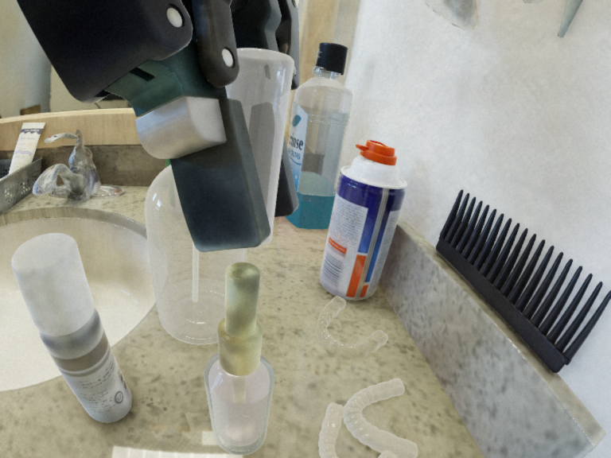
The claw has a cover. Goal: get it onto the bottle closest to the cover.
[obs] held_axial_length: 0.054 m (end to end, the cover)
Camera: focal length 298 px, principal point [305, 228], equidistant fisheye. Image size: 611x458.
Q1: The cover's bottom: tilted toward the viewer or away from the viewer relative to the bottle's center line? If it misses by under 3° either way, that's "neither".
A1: Toward
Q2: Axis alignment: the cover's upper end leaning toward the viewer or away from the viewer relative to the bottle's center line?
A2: Away
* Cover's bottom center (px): [239, 234]
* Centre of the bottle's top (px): [243, 270]
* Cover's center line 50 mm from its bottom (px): [254, 68]
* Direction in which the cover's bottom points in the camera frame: [-0.14, 0.92, 0.37]
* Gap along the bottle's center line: 13 mm
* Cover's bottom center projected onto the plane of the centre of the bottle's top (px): [237, 269]
